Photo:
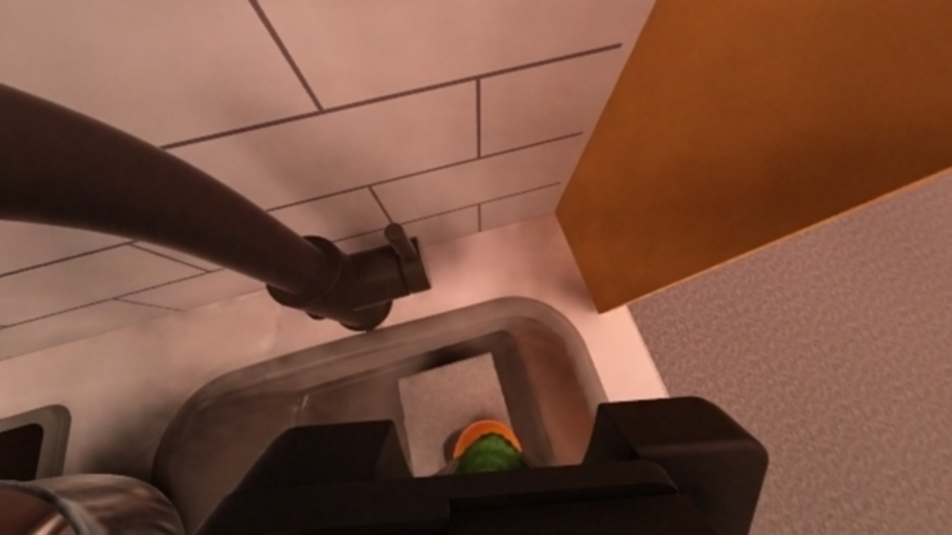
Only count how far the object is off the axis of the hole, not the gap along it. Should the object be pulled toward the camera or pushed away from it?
pushed

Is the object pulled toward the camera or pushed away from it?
pulled

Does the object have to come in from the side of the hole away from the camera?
No

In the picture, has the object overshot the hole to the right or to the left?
It has overshot to the right.

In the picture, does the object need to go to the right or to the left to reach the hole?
It needs to go to the left.

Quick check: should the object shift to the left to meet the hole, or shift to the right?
It should shift to the left.

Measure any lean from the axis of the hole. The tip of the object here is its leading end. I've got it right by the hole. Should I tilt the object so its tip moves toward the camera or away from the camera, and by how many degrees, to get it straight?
Tip toward the camera, 5°
